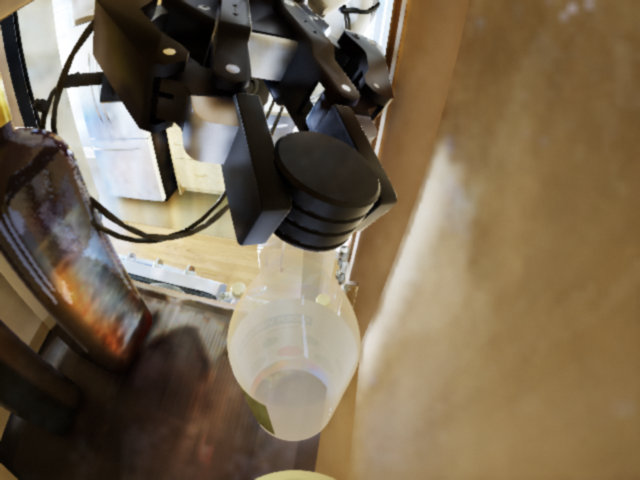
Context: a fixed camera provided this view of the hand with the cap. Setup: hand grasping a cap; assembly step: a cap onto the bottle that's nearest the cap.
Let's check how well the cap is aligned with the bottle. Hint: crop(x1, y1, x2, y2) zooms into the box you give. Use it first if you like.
crop(210, 140, 430, 360)
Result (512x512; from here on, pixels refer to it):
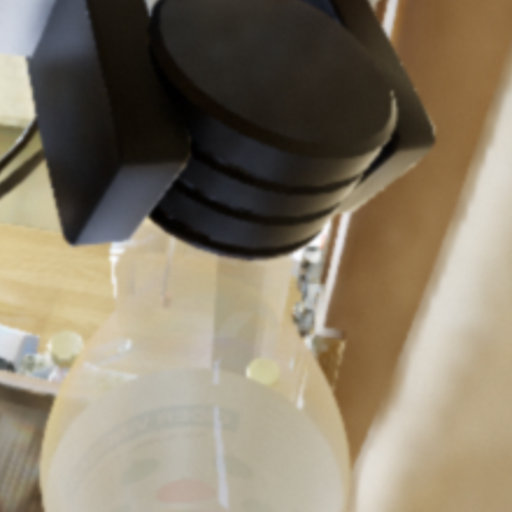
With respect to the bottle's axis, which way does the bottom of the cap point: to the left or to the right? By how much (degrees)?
Left, 18 degrees
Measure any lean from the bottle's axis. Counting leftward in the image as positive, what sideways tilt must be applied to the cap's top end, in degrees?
18°
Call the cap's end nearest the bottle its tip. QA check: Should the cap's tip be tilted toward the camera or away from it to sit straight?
The tip should be tilted 5° toward the camera.
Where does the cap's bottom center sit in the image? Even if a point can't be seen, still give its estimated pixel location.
(222, 164)
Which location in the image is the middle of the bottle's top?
(202, 249)
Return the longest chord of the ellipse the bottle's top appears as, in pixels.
184 px
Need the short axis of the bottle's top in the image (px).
132 px
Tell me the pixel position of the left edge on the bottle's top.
(110, 244)
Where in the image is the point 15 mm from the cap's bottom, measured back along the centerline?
(270, 73)
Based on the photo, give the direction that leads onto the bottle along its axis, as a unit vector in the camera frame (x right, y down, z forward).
[-0.08, 0.72, 0.69]
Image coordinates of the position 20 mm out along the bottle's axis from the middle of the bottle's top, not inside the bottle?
(207, 130)
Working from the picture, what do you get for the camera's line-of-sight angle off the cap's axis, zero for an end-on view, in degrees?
49 degrees
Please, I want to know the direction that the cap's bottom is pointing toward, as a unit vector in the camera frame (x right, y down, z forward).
[-0.38, 0.61, 0.70]
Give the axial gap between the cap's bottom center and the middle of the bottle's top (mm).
14.3 mm
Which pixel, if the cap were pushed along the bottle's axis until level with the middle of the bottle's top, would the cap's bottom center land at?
(217, 244)
